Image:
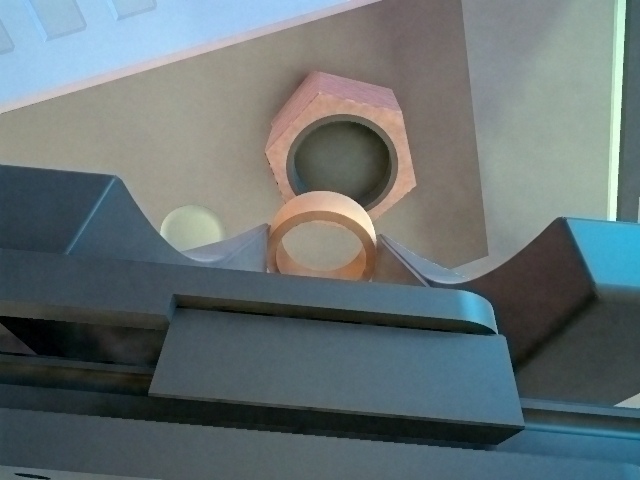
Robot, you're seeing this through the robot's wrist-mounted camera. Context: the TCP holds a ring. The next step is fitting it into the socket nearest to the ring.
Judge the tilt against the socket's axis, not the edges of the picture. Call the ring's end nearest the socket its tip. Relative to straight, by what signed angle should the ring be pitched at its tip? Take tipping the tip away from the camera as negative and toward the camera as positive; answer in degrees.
+2.5°
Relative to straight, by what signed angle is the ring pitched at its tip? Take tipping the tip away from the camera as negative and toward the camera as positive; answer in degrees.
-2.5°
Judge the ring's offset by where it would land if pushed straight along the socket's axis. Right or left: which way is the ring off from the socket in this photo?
It's off to the left.
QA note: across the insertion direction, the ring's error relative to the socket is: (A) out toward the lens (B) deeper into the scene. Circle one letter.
B
